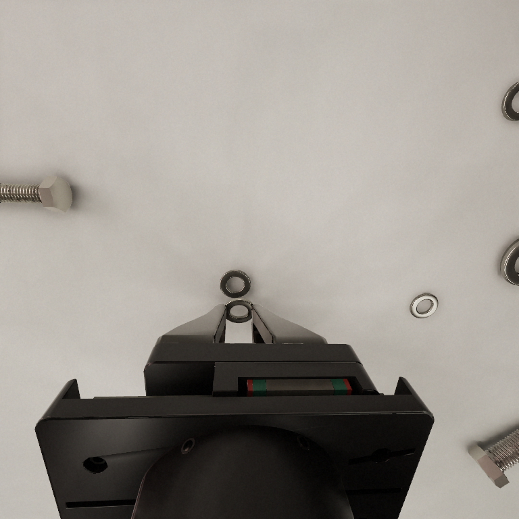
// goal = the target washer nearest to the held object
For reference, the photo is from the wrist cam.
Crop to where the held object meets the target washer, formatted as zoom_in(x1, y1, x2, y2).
zoom_in(190, 240, 290, 340)
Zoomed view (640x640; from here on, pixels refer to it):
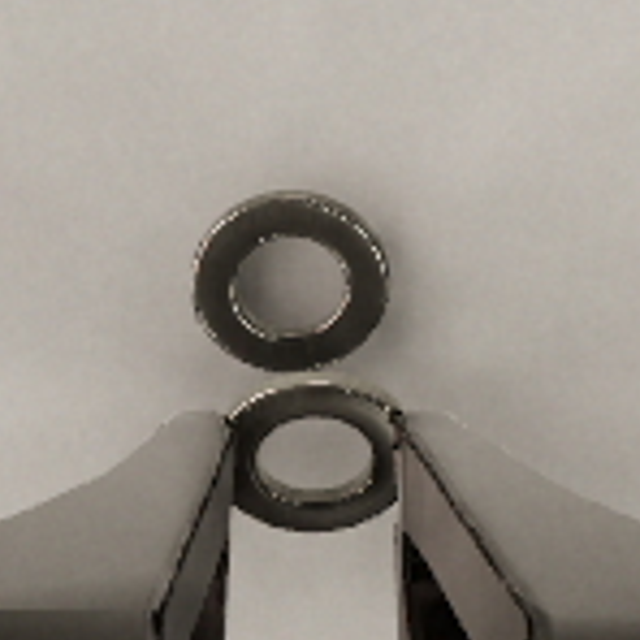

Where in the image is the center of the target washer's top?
(290, 288)

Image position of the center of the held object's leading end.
(315, 447)

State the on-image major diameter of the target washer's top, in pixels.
201 px

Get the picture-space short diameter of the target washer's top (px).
177 px

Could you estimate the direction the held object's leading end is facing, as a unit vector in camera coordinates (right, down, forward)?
[-0.06, -0.56, 0.82]

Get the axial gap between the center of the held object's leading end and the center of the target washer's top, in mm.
11.5 mm

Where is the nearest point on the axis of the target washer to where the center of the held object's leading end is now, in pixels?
(290, 346)

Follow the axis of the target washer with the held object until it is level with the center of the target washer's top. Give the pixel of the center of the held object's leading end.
(313, 385)

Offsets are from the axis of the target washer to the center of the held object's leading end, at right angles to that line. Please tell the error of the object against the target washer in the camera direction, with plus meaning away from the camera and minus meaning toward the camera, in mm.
+11.0 mm

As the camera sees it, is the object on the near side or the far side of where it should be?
the far side

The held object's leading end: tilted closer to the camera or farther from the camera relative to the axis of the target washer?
Closer

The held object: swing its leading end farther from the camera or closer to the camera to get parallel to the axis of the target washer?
Farther

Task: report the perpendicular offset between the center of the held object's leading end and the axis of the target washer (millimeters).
11.2 mm
